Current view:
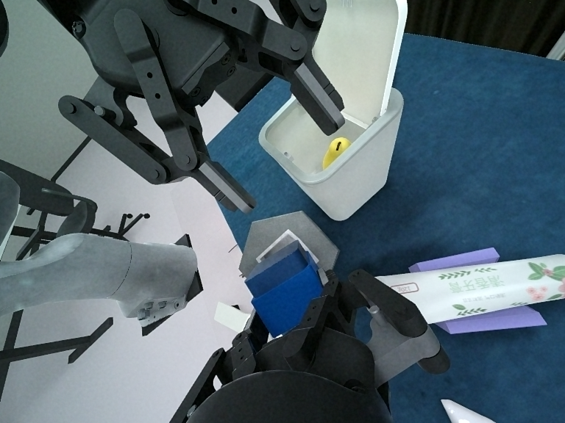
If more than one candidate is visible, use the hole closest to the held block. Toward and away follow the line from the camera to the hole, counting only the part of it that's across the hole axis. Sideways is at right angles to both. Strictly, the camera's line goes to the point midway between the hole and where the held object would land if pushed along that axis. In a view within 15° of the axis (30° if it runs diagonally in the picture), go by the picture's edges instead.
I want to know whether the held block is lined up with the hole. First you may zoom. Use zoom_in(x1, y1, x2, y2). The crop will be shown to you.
zoom_in(220, 210, 350, 340)
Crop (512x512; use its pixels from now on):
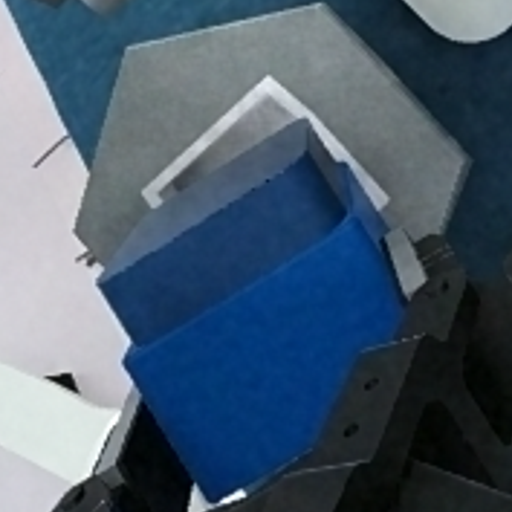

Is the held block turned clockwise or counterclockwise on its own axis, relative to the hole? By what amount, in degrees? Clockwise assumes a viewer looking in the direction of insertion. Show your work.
Across its leading end, its midline runs from [187, 293] to [361, 186]
Matched to the hole, that would run from [198, 307] to [350, 171]
So it's rolled about 10° clockwise
Answer: clockwise, 10 degrees

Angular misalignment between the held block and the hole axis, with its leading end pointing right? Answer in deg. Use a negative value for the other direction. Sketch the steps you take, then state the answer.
Leading end at [273, 240]
50 mm back along its center line: [264, 309]
If it were straight, that would be at [246, 311]
The difference has a component of 15.3 px right
At about 4.22 px/mm, that's 15.3 / 4.22 = 3.6 mm
Its rear end leans asin(3.6 / 50) = 4° that way, so its leading end points left
Answer: -4

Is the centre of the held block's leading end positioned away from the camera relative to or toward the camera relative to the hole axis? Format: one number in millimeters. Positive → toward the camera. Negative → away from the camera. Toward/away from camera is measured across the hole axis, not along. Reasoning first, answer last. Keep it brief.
Leading end at [273, 240], hole at [259, 198]
Gap along the axis ≈ 64.2 mm
Pushed straight in, it lands at [294, 184]
Its miss has a component of 27.3 px toward the camera
Scale that way ≈ 2.45 px/mm
Offset = 27.3 / 2.45 = 11.1 mm
Answer: +11.1

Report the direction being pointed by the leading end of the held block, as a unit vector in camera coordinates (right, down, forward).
[0.08, -0.01, 1.00]

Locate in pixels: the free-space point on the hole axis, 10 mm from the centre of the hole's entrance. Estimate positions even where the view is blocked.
[256, 205]
